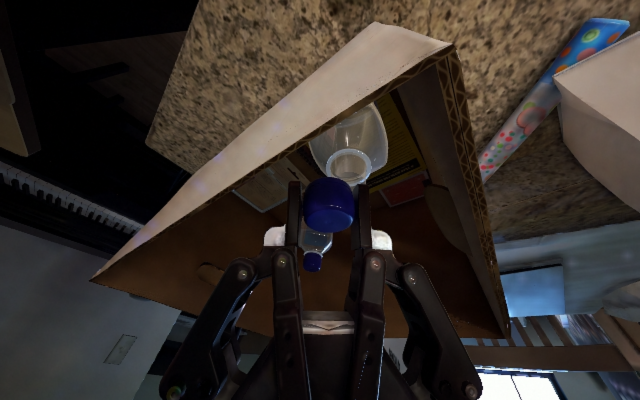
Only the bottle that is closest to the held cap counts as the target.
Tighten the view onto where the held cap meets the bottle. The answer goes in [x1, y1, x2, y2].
[270, 130, 390, 250]
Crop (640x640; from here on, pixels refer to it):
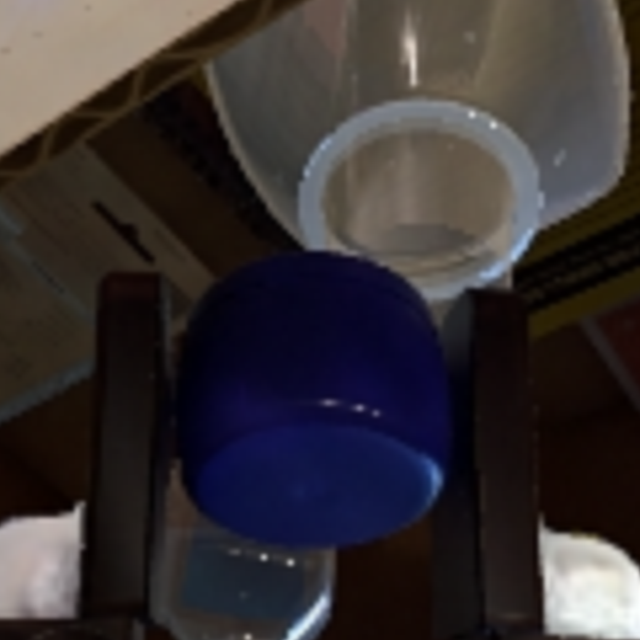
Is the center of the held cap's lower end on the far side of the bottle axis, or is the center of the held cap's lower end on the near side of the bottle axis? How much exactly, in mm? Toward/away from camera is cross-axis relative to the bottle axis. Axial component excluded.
0 mm
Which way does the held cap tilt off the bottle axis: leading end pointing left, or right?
left
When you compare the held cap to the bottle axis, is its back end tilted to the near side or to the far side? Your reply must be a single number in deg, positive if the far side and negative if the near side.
6
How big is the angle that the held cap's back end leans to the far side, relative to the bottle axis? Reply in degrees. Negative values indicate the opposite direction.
6
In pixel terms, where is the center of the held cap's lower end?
(309, 335)
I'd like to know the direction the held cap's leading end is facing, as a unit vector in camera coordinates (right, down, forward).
[0.00, -0.78, 0.62]
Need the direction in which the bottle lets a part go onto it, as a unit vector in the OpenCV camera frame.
[0.10, -0.71, 0.69]
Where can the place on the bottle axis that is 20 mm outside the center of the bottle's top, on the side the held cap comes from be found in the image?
(418, 416)
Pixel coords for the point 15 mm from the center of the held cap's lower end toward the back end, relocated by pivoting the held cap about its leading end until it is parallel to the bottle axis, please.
(299, 428)
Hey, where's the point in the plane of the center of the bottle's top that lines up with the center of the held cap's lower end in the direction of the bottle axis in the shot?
(314, 294)
